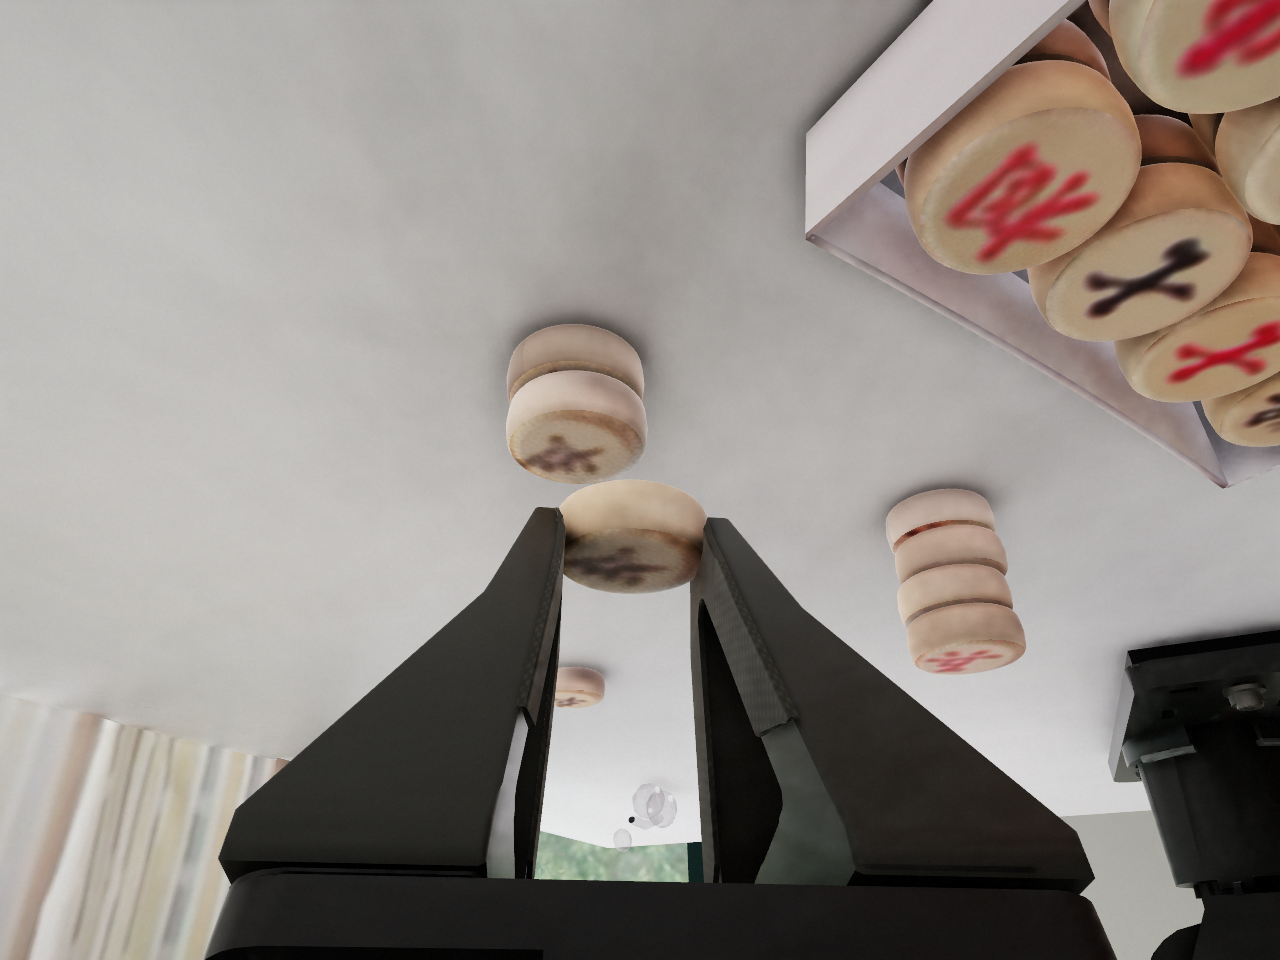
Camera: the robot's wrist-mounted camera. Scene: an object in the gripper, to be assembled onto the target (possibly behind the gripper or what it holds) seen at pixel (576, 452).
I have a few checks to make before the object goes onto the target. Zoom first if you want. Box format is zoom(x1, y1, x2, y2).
zoom(440, 300, 820, 680)
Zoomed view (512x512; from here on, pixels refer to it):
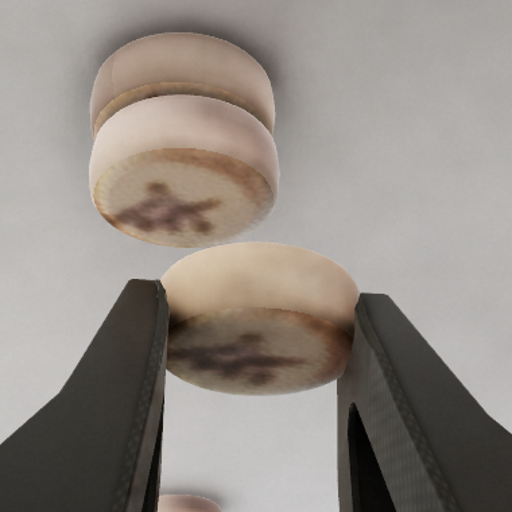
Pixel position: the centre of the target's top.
(183, 205)
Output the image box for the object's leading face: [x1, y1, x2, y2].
[157, 235, 359, 333]
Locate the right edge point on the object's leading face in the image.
(358, 291)
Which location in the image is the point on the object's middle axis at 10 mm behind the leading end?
(256, 359)
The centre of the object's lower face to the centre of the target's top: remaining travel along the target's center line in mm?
15.5 mm
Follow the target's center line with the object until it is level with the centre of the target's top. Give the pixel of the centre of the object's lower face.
(257, 189)
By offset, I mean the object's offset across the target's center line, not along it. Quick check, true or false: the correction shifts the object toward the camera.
False
